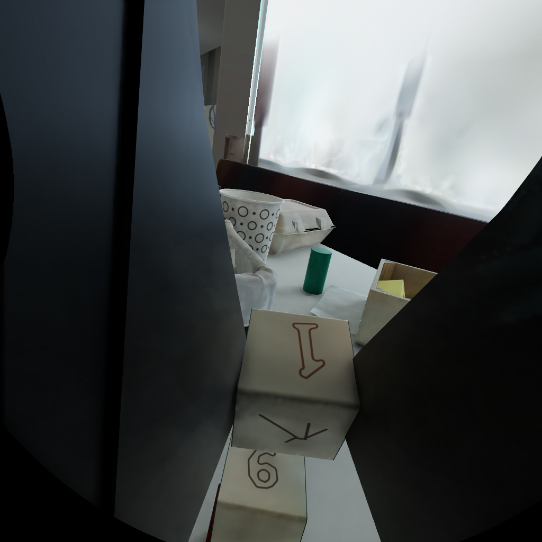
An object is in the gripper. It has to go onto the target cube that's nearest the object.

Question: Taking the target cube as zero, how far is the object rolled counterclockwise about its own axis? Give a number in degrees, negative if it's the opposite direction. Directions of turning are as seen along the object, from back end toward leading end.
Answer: 1

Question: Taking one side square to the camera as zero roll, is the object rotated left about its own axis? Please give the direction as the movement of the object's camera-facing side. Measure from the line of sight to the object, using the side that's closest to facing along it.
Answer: no

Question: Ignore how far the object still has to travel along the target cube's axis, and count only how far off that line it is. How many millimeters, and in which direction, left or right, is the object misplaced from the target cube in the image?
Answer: 2 mm, right

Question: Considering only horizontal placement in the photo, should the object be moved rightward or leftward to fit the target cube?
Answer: It should be moved leftward.

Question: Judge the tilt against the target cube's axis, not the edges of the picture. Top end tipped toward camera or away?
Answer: toward

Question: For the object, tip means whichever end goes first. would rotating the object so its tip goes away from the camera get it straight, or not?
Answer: no

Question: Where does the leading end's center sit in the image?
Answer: [284, 407]

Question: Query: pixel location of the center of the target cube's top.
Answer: [265, 469]

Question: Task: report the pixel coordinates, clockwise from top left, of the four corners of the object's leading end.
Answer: [245, 364], [326, 375], [333, 461], [230, 448]

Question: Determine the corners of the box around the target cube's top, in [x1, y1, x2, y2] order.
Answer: [215, 428, 308, 521]

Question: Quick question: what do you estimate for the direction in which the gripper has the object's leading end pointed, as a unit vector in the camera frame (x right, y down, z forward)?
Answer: [-0.09, 0.80, 0.60]

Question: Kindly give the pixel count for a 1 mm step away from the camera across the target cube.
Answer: 2.5

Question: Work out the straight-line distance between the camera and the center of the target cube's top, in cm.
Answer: 13.5 cm

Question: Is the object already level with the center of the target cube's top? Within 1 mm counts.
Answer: no

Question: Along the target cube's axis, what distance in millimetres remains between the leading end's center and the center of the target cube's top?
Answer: 30 mm

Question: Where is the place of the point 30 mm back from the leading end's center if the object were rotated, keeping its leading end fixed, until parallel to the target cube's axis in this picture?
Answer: [301, 330]

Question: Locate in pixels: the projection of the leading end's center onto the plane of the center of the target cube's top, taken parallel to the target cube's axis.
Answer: [269, 470]

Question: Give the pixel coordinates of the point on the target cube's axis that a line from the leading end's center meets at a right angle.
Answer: [279, 406]
